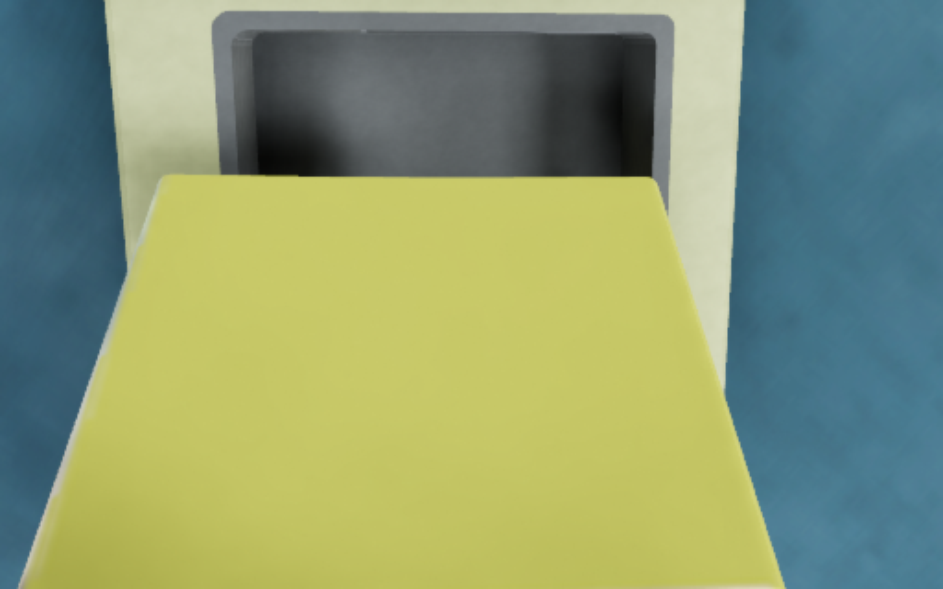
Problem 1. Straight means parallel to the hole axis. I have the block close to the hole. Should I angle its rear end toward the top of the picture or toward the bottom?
Top
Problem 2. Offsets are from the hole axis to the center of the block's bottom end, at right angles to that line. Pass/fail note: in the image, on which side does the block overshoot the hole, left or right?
Left
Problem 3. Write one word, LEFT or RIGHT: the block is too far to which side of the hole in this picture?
LEFT
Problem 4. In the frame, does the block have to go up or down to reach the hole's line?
It has to go up in the frame.
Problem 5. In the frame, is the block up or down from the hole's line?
It's down from the line in the frame.
